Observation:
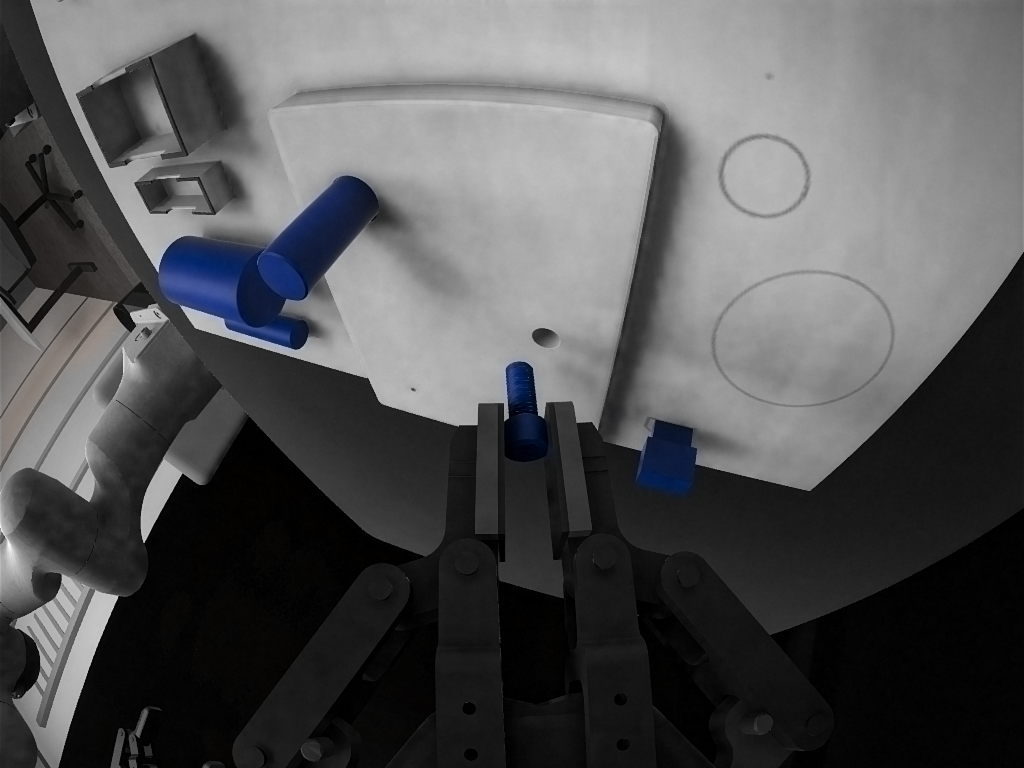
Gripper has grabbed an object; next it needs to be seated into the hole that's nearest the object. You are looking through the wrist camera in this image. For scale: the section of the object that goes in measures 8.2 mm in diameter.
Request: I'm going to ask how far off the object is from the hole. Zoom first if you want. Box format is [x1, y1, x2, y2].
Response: [390, 260, 600, 470]
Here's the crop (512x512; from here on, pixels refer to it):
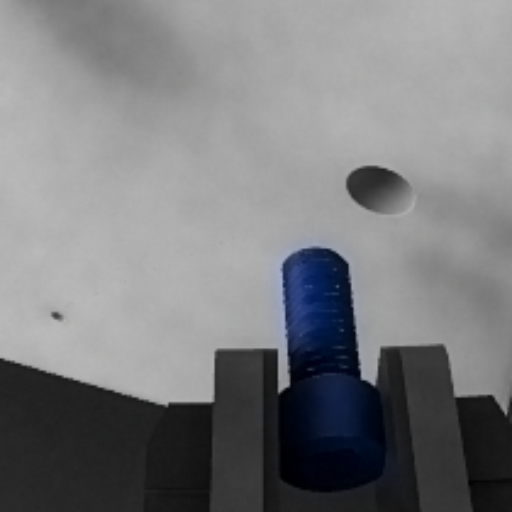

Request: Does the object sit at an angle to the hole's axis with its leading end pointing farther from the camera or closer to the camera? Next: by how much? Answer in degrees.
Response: 6.7° farther

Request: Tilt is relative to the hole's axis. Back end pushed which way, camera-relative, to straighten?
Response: Away from the camera.

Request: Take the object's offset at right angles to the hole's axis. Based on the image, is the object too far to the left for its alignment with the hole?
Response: Yes

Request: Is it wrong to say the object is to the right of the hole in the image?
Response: Yes

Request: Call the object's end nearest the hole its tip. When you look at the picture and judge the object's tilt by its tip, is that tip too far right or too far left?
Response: The tip is too far left.

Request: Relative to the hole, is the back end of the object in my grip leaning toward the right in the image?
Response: Yes
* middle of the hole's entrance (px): [380, 192]
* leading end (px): [315, 267]
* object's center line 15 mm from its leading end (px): [324, 368]
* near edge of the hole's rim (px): [389, 170]
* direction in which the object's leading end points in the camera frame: [-0.06, -0.79, 0.61]
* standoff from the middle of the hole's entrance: 14.4 mm
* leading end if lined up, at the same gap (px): [348, 276]
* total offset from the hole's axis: 4.3 mm
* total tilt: 21.7°
